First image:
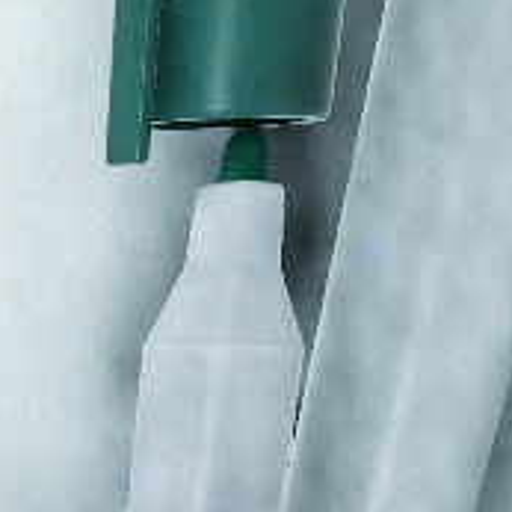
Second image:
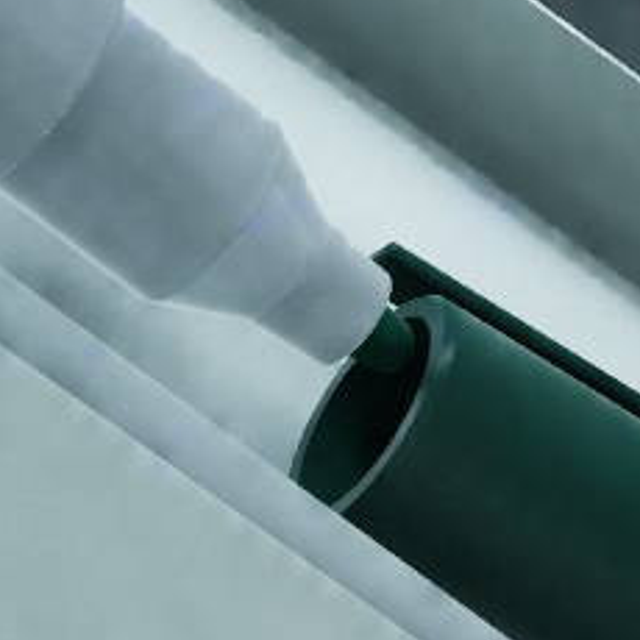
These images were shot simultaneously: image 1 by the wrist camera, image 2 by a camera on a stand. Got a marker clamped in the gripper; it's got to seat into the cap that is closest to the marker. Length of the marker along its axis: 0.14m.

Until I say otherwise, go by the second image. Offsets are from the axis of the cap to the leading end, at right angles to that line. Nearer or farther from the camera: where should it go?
farther
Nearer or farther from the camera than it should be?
nearer
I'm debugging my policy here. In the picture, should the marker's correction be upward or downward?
Downward
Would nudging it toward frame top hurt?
Yes
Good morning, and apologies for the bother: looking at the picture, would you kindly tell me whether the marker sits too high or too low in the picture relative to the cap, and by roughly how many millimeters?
Too high, by 4.2 mm
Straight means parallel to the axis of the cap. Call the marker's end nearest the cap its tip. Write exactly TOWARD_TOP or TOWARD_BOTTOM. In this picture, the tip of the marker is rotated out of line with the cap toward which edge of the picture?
TOWARD_BOTTOM
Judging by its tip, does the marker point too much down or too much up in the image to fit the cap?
down
